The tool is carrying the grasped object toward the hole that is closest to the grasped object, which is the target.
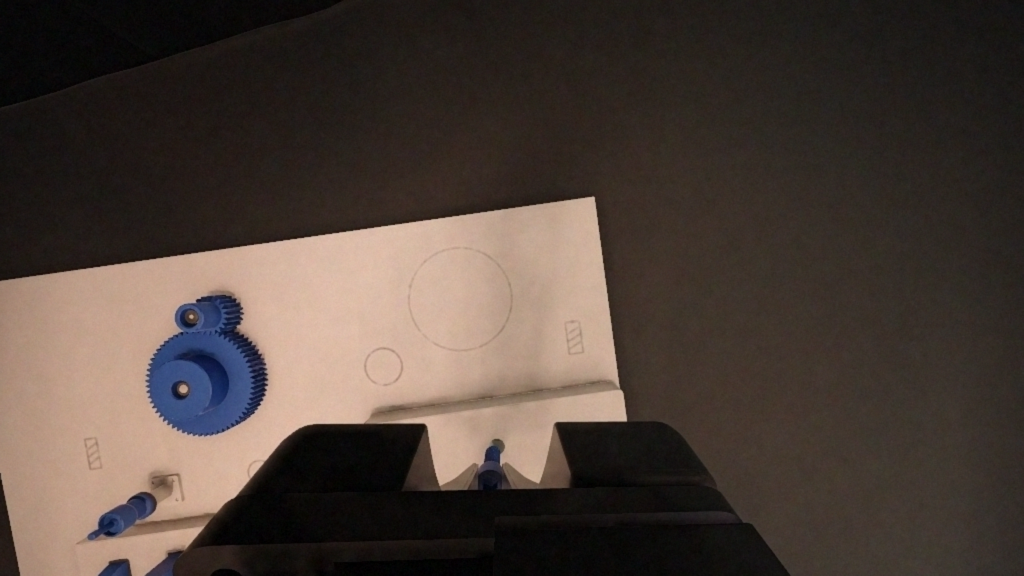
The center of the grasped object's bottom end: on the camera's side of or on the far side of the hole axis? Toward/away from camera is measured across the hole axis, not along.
Far side
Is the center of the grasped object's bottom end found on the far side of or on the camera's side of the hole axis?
Far side
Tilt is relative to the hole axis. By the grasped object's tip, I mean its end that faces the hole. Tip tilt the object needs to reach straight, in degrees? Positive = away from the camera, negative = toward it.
-5°
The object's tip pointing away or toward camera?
away
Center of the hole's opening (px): (496, 446)
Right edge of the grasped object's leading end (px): (500, 453)
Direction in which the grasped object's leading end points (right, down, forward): [-0.01, 0.05, 1.00]
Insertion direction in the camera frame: [0.00, -0.03, 1.00]
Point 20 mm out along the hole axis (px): (494, 469)
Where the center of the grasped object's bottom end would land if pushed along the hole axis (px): (493, 449)
